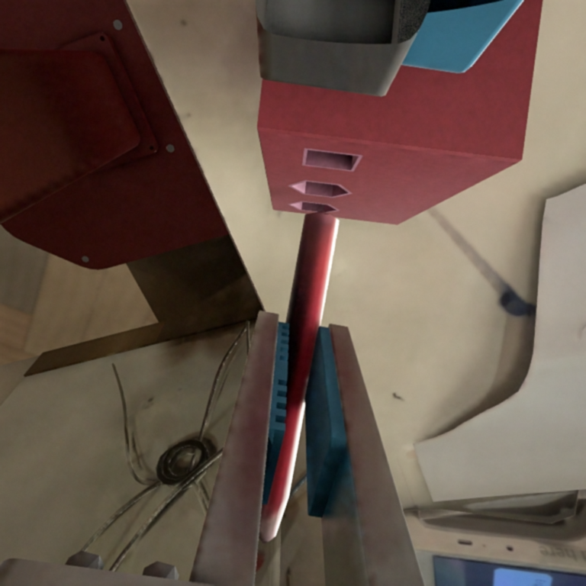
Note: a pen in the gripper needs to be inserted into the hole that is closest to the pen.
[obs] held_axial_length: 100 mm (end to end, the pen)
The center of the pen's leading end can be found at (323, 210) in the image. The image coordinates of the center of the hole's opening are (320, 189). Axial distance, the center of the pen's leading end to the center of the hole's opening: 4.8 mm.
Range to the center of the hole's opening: 12.0 cm
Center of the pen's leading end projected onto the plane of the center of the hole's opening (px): (325, 194)
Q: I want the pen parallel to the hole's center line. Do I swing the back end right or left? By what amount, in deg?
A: 3° right
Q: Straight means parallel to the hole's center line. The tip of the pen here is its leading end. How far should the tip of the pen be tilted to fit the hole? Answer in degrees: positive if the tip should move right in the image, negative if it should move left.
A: -3°
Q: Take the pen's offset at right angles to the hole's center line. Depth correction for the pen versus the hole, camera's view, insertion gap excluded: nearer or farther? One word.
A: nearer
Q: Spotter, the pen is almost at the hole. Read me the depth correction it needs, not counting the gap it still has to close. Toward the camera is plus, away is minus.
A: +6 mm
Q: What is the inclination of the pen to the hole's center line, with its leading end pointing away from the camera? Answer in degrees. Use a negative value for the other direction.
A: 3
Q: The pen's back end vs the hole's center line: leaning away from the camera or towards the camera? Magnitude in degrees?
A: 3° towards
